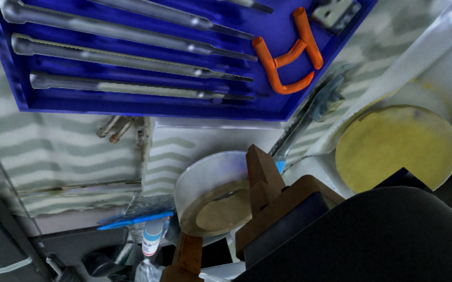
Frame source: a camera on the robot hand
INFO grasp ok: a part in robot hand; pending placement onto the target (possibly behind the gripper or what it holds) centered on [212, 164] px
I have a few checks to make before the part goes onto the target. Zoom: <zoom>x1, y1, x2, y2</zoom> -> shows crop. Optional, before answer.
<zoom>60, 2, 340, 282</zoom>
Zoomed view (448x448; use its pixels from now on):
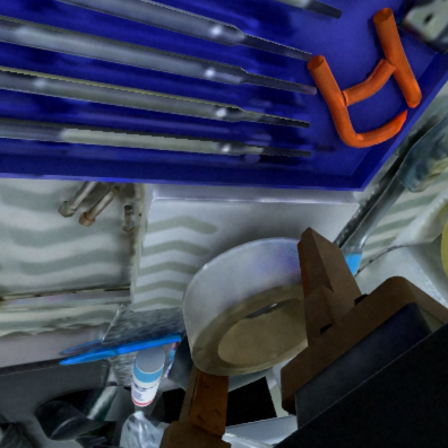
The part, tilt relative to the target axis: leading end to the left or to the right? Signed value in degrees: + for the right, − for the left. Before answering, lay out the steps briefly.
Leading end at [253, 288]
10 mm back along its center line: [262, 311]
If it were straight, that would be at [262, 313]
The difference has a component of 1.3 px to the right
At about 2.84 px/mm, that's 1.3 / 2.84 = 0.5 mm
Its back end leans asin(0.5 / 10) = 3° that way, so its leading end points to the left
Answer: -3
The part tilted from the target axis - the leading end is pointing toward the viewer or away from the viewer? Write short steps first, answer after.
Leading end at [253, 288]
10 mm back along its center line: [262, 311]
If it were straight, that would be at [262, 313]
The difference has a component of 1.4 px toward the viewer
At about 1.1 px/mm, that's 1.4 / 1.1 = 1.3 mm
Its back end leans asin(1.3 / 10) = 7° that way, so its leading end points away from the viewer
Answer: away
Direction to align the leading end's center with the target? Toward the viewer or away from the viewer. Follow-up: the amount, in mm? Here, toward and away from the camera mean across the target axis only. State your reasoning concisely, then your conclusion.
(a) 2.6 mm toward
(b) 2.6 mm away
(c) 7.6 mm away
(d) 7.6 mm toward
Leading end at [253, 288], target at [243, 260]
Gap along the axis ≈ 11.5 mm
Pushed straight on, it lands at [245, 263]
Its miss has a component of 3.4 px away from the viewer
Scale that way ≈ 1.32 px/mm
Offset = 3.4 / 1.32 = 2.6 mm
Answer: a
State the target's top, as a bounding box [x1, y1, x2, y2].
[130, 198, 363, 313]
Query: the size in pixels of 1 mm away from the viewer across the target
1.3
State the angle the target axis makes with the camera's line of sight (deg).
59°
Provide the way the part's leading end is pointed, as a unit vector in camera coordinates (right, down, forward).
[-0.33, -0.66, 0.67]
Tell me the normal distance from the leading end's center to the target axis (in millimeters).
2.6 mm
